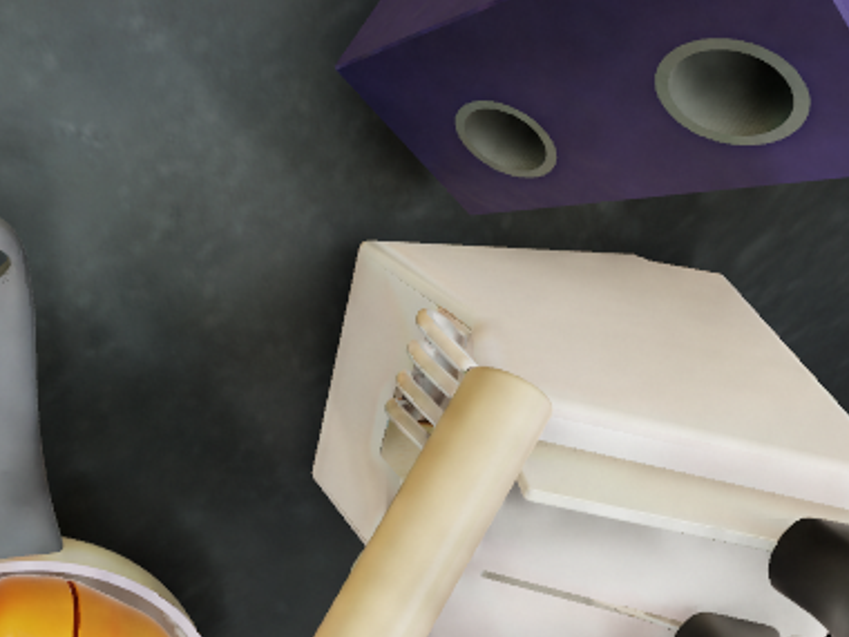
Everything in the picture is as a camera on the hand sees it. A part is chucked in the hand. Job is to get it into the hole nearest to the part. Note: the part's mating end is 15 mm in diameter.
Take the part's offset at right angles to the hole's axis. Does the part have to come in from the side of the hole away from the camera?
Yes
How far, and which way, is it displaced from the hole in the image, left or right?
3.6 mm left
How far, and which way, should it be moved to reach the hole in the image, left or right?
3.6 mm right
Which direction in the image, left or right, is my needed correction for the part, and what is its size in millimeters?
Right, 3.6 mm
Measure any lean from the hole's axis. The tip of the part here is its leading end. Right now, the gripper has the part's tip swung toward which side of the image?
Left
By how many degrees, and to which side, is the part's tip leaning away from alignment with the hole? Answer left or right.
3 degrees, left
